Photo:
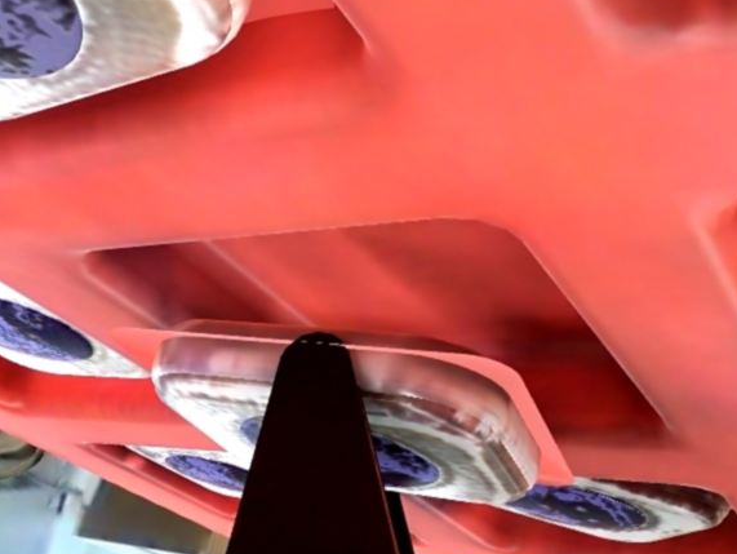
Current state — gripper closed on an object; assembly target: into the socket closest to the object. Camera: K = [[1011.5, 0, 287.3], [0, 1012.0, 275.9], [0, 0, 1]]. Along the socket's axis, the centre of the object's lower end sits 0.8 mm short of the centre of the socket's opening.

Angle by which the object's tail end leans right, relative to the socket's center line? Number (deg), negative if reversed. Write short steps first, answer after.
Leading end at (355, 381)
10 mm back along its center line: (338, 454)
If it were straight, that would be at (338, 454)
The difference has a component of 0.2 px left
At about 7.9 px/mm, that's 0.2 / 7.9 = 0.0 mm
Its tail end leans asin(0.0 / 10) = 0° that way
Answer: 0
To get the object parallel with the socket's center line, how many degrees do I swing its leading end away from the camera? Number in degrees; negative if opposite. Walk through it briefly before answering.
Leading end at (355, 381)
10 mm back along its center line: (338, 454)
If it were straight, that would be at (338, 454)
The difference has a component of 0.2 px toward the camera
At about 1.91 px/mm, that's 0.2 / 1.91 = 0.1 mm
Its tail end leans asin(0.1 / 10) = 1° that way, so its leading end points away from the camera
Answer: -1
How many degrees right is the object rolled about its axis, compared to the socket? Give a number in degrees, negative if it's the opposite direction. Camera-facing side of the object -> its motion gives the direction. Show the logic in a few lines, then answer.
Across its leading end, its midline runs from (208, 367) to (526, 397)
Matched to the socket, that would run from (224, 379) to (515, 383)
So it's rolled about 11° right
Answer: 11
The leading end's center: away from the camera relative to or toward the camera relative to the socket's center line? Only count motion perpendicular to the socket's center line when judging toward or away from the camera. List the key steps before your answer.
Leading end at (355, 381), socket at (376, 353)
Gap along the axis ≈ 0.8 mm
Pushed straight in, it lands at (356, 375)
Its miss has a component of 25.7 px away from the camera
Scale that way ≈ 2.59 px/mm
Offset = 25.7 / 2.59 = 9.9 mm
Answer: away
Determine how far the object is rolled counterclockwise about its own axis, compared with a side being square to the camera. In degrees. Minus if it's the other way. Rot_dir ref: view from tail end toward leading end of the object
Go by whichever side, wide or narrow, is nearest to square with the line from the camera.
24
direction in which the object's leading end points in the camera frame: [0.25, -0.88, 0.40]
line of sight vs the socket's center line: 70°
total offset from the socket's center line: 10.1 mm
